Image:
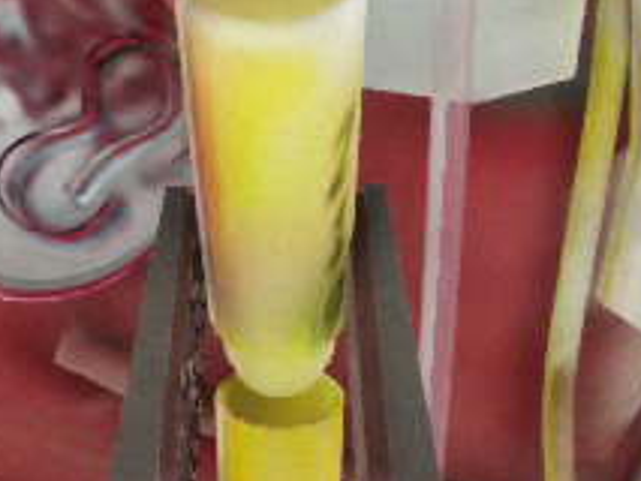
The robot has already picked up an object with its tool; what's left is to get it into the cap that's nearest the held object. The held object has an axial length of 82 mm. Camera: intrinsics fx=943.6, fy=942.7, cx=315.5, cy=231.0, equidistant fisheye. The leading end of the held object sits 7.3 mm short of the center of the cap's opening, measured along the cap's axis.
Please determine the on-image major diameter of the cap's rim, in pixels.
112 px
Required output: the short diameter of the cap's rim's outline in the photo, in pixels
58 px
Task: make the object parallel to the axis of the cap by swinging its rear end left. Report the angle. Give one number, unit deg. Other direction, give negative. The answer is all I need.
-1
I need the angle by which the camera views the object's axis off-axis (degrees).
35°
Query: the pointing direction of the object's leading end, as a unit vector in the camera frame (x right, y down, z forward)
[-0.01, 0.67, 0.74]
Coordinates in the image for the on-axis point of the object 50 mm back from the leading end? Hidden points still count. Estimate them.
[274, 162]
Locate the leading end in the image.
[279, 358]
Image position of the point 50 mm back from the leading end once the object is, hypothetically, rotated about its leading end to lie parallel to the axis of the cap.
[281, 93]
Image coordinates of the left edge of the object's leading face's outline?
[233, 358]
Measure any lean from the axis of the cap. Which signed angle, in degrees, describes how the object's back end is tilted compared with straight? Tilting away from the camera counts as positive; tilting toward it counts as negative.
-26°
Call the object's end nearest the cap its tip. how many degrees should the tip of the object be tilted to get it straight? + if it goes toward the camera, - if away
+26°
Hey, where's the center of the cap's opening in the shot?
[279, 396]
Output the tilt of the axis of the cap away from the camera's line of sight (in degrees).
58°
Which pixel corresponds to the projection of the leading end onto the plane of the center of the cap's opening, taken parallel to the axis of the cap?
[279, 391]
